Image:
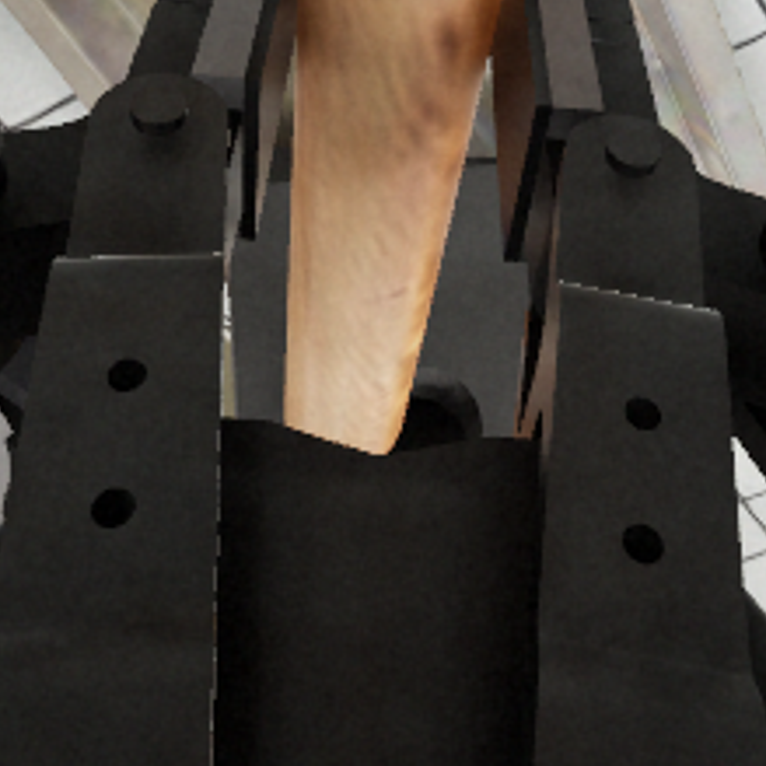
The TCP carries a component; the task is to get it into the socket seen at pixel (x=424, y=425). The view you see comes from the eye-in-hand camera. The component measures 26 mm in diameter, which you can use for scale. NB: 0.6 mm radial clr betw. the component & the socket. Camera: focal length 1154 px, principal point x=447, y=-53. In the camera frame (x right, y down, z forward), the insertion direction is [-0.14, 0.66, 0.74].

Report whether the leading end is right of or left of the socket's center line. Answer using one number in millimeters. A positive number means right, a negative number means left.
-18.2
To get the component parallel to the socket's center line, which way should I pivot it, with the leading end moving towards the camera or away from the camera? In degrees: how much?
towards, 1 deg
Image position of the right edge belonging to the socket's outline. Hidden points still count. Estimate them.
x=481, y=441
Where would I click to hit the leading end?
x=344, y=410
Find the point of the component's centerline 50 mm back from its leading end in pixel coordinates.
x=357, y=315
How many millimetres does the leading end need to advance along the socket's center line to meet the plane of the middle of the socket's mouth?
14.0 mm
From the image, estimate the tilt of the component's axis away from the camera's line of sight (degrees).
19 deg
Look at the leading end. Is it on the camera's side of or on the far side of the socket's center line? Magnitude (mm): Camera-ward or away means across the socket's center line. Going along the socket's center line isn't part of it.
camera's side, 6.9 mm
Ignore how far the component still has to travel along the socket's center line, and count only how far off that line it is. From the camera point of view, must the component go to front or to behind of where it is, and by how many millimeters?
To behind, 6.9 mm
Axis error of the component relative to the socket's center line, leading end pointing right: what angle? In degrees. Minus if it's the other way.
1
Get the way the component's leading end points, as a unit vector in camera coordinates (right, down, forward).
[-0.11, 0.66, 0.75]
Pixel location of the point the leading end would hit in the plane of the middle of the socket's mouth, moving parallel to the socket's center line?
x=340, y=432
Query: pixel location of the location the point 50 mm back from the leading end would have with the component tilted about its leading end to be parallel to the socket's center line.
x=362, y=314
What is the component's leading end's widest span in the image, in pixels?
121 px
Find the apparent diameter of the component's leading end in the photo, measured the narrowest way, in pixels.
118 px
